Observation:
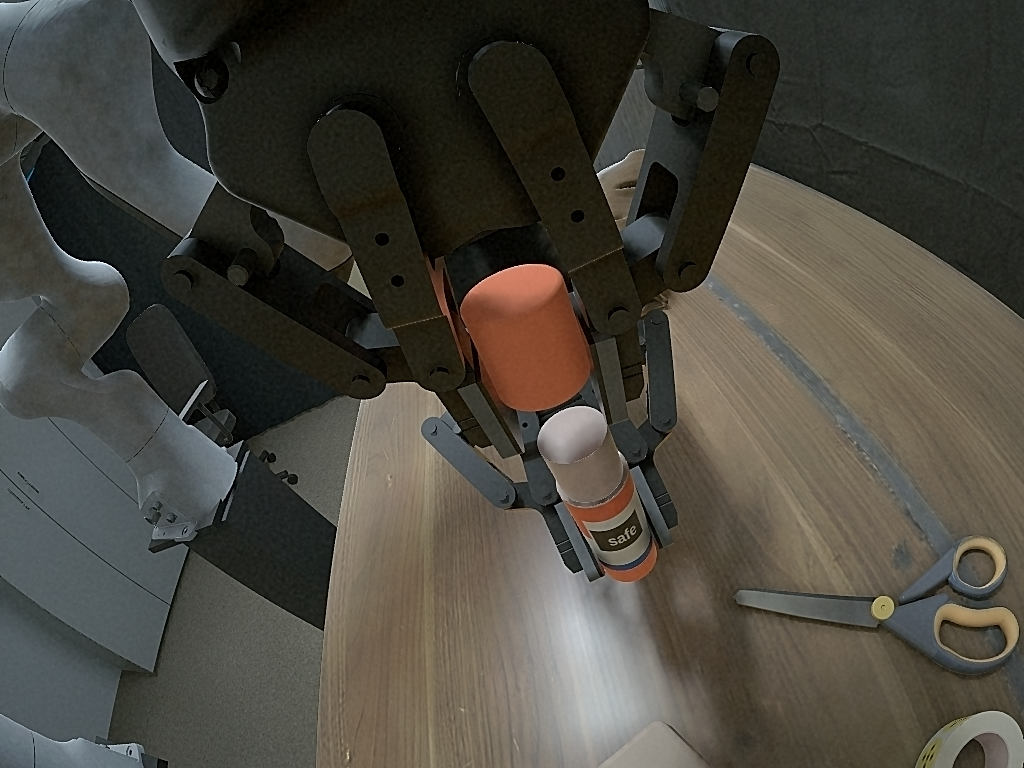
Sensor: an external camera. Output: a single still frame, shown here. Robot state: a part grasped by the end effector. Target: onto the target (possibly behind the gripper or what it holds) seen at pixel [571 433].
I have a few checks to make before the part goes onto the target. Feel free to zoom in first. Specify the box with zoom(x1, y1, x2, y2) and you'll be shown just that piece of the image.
zoom(370, 240, 670, 540)
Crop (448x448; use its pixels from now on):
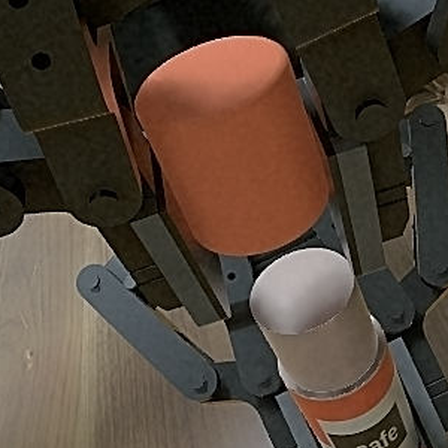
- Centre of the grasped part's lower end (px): (258, 203)
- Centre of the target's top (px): (300, 288)
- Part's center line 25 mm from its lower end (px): (215, 93)
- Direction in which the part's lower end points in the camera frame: [0.32, 0.72, 0.62]
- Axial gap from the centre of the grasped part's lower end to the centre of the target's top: 27.8 mm
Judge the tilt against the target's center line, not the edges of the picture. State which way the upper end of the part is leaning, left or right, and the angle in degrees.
Right, 4 degrees
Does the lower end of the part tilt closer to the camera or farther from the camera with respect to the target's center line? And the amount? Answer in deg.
Farther, 1°
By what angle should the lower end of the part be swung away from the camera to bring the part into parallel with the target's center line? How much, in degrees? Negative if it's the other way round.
-1
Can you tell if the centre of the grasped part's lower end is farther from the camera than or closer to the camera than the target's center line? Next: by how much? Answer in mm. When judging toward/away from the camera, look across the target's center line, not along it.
Closer, 2.2 mm
